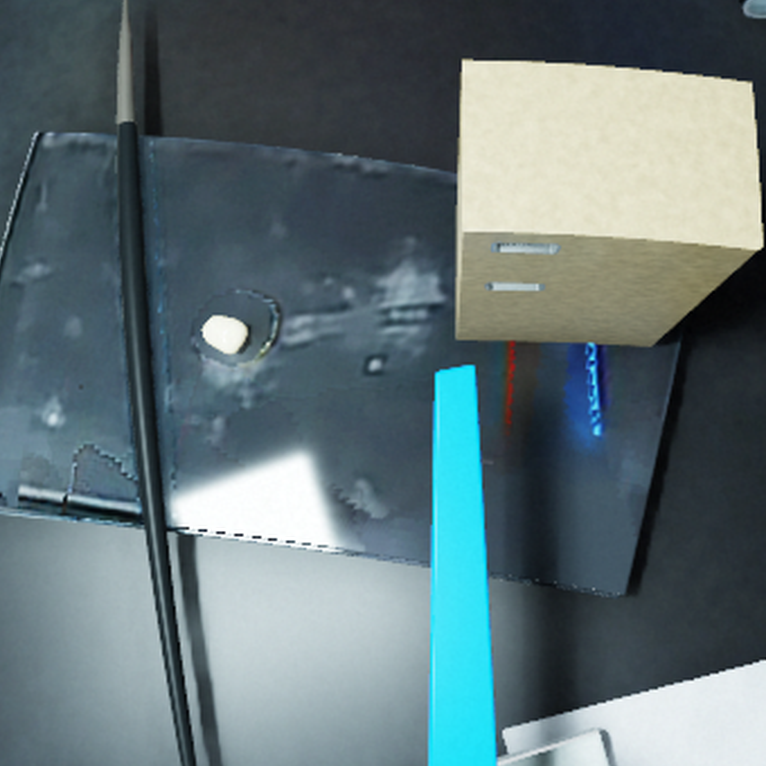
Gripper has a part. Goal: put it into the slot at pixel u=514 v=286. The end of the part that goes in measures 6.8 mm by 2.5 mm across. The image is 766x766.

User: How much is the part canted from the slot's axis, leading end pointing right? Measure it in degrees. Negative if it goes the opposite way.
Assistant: -1.2
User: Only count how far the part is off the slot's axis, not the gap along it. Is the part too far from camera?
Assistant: No
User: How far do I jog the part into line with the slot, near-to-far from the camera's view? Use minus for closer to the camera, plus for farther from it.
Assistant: +2.0 mm
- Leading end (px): (455, 366)
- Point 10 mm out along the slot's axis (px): (515, 348)
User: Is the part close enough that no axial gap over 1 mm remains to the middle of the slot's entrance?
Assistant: No
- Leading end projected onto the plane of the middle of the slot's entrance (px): (455, 283)
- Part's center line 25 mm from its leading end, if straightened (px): (455, 529)
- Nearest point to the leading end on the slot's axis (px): (515, 369)
